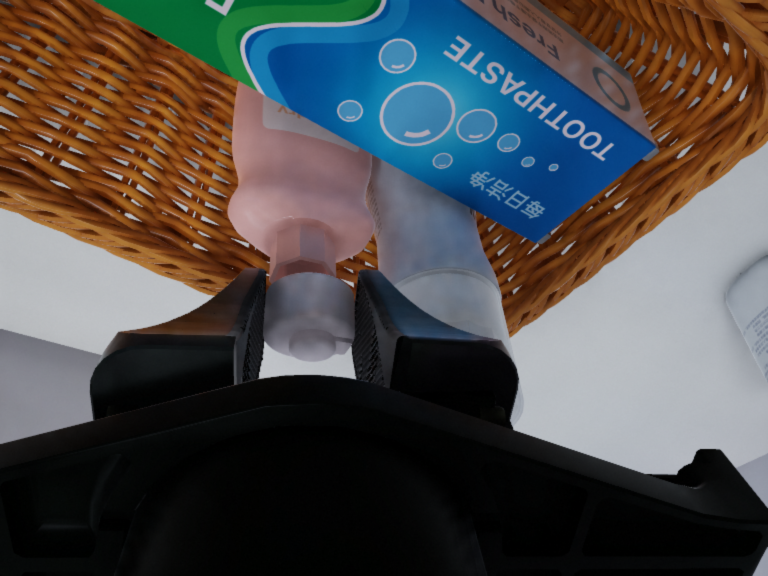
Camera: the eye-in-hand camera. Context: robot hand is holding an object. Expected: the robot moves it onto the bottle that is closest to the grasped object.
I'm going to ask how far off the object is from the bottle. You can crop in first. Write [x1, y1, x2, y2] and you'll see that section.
[220, 180, 420, 380]
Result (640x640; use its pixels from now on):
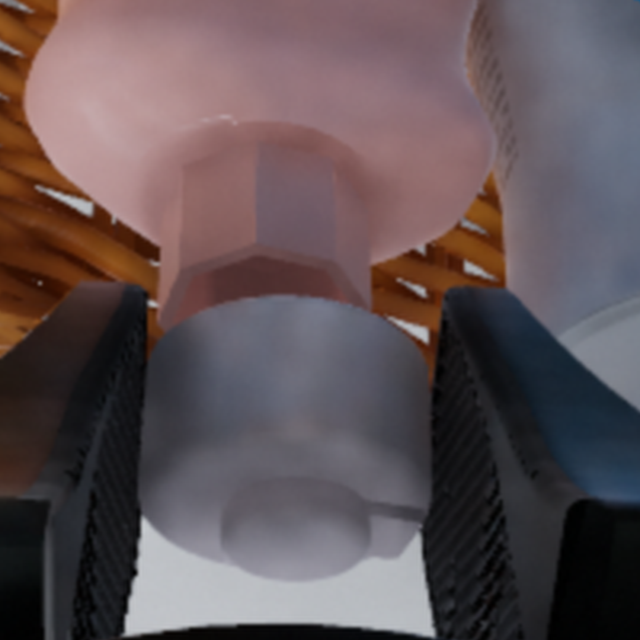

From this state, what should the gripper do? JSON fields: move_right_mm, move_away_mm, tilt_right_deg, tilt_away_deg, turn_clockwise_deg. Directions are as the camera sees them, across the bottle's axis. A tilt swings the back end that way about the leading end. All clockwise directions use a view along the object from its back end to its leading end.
{"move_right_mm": -2.2, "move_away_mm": 4.3, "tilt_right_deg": 1, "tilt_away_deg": -8, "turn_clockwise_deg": 0}

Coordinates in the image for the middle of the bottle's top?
(264, 316)

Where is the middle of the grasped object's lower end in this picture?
(288, 368)

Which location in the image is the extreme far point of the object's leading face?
(288, 439)

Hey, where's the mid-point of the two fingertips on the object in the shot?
(289, 395)

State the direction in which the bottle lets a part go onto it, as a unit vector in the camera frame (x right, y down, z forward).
[-0.08, -0.76, 0.65]

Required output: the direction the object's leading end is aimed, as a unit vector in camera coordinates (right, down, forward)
[-0.04, -0.84, 0.54]

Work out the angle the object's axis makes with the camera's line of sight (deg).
58

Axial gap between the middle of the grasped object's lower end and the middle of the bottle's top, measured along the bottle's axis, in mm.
10.1 mm

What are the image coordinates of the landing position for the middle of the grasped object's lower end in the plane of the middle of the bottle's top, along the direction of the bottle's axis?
(288, 285)

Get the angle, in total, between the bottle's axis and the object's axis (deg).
8
